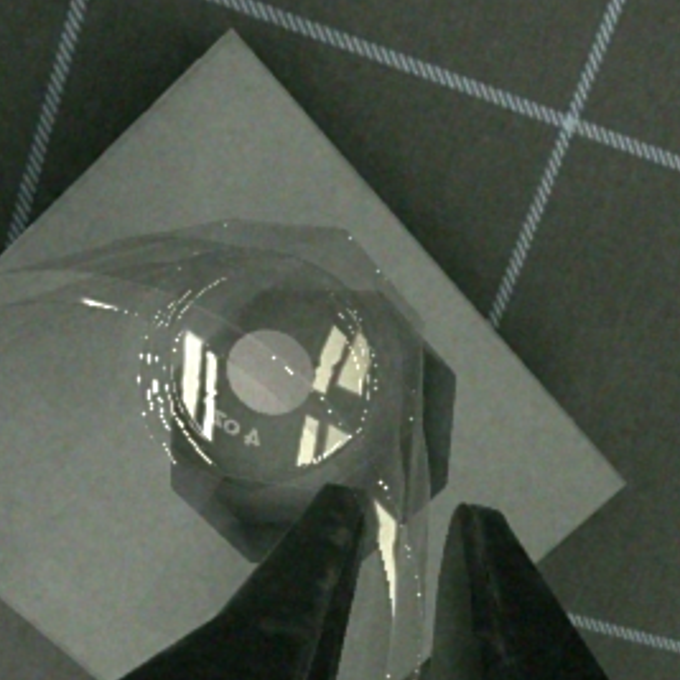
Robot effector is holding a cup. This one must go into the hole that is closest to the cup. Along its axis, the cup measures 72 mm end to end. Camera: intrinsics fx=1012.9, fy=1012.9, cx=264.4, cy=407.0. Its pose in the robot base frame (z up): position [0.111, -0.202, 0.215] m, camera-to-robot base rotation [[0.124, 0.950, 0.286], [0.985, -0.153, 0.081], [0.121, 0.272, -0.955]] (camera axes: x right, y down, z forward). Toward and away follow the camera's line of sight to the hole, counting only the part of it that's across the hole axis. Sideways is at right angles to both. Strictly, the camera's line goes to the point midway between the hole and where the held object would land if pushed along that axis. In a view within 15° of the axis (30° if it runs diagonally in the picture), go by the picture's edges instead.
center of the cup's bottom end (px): [281, 359]
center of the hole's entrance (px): [314, 431]
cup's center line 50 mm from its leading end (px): [171, 495]
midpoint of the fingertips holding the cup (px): [417, 480]
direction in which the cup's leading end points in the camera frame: [0.27, -0.36, 0.89]
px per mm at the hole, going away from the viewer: 5.2
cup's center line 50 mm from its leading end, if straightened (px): [341, 460]
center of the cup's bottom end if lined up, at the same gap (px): [330, 459]
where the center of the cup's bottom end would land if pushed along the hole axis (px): [268, 339]

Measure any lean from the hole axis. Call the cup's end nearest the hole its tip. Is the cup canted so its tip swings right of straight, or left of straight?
Right

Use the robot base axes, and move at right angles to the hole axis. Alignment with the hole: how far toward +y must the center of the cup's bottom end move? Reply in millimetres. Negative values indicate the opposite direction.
+6.0

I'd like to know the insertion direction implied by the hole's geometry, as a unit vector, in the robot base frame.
[0.00, 0.00, -1.00]

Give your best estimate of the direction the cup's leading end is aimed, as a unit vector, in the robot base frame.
[-0.05, 0.39, -0.92]

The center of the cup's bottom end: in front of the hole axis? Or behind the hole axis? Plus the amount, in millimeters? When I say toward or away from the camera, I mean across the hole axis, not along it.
in front, 19.0 mm

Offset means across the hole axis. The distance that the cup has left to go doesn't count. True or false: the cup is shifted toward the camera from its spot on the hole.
True

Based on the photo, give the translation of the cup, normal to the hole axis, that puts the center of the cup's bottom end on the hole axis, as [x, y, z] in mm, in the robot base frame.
[18.1, 6.0, 0.0]
